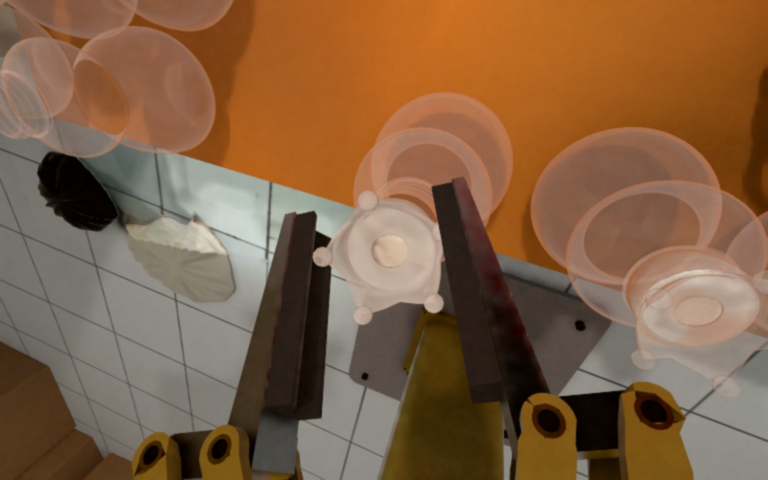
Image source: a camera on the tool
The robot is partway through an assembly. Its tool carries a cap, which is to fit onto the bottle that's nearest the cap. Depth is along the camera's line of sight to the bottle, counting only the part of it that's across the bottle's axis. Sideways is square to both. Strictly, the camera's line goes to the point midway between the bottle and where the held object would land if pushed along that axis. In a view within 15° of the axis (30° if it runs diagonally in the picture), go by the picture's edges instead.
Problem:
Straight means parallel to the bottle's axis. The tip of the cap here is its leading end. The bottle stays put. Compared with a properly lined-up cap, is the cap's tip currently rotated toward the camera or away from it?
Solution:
The tip is rotated 14° away from the camera.
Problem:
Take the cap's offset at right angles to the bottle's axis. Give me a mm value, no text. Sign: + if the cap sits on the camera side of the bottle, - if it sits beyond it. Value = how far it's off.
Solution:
-4.6
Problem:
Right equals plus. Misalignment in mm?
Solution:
-0.7 mm
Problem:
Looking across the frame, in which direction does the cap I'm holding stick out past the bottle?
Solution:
To the left.
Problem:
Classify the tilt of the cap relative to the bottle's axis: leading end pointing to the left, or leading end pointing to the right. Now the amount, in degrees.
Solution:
left, 4°
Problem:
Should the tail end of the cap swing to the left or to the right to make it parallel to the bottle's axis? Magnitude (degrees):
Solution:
left, 4°
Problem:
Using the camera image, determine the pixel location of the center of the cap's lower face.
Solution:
[393, 240]
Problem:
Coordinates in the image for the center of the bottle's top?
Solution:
[402, 228]
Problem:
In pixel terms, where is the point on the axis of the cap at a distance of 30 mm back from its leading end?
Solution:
[384, 264]
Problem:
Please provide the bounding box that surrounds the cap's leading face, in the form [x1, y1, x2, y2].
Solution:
[351, 198, 436, 279]
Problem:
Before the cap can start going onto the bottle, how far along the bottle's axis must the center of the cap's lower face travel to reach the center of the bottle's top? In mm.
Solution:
6.1 mm
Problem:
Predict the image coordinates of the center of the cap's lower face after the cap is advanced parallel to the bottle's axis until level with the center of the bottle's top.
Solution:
[396, 234]
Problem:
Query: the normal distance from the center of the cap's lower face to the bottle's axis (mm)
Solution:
4.6 mm
